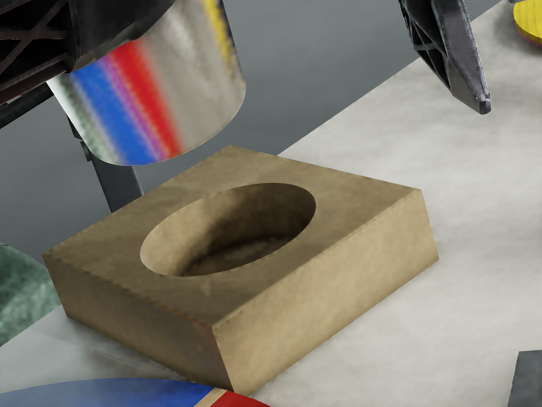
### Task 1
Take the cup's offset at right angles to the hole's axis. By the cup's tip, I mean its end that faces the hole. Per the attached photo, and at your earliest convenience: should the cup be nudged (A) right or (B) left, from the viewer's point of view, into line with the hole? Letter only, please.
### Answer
A
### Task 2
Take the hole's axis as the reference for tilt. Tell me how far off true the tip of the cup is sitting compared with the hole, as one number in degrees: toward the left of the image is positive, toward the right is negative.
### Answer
-4.3°
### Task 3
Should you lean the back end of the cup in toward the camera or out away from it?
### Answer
away
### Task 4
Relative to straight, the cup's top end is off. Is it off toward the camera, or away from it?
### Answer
toward
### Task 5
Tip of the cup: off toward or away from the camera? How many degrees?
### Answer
Away, 11.5°
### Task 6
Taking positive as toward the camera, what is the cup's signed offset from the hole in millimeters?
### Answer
+4 mm
